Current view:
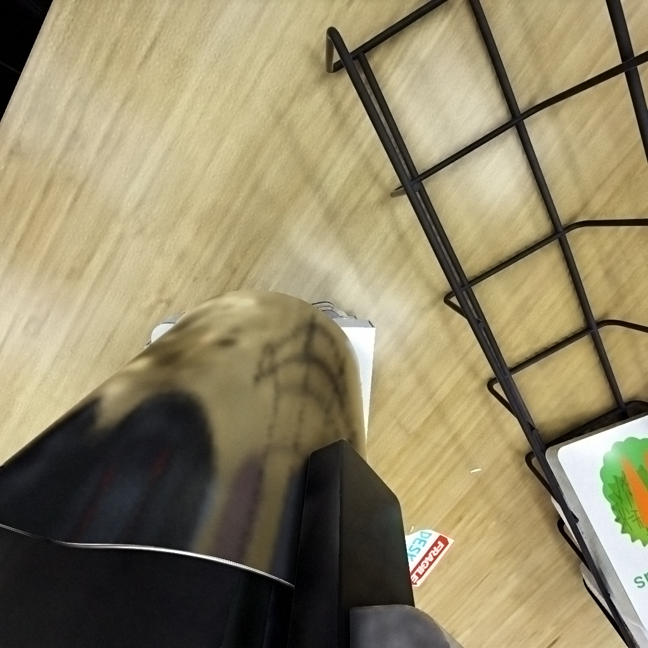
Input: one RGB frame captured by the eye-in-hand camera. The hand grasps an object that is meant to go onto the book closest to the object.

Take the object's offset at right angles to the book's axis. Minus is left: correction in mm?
5.6 mm
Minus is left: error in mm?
-5.6 mm
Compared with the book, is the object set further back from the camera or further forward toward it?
Further forward
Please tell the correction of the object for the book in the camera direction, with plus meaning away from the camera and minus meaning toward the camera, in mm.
+30.0 mm
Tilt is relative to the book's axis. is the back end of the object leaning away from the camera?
yes
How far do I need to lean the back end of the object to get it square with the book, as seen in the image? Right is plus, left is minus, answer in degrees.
4°
